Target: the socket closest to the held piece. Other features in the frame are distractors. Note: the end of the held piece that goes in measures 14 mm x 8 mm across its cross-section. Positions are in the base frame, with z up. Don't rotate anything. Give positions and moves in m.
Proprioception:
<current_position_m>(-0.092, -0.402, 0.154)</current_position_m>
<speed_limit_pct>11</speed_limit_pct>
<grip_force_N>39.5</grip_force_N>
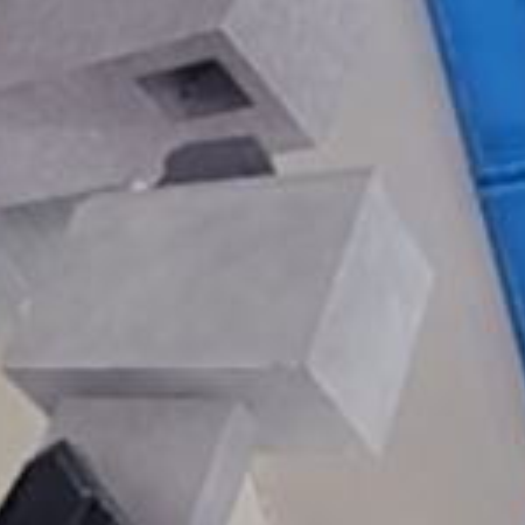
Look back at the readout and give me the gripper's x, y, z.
(-0.092, -0.402, 0.154)
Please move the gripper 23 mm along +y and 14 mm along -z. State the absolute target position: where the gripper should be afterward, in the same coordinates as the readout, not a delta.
(-0.092, -0.379, 0.140)
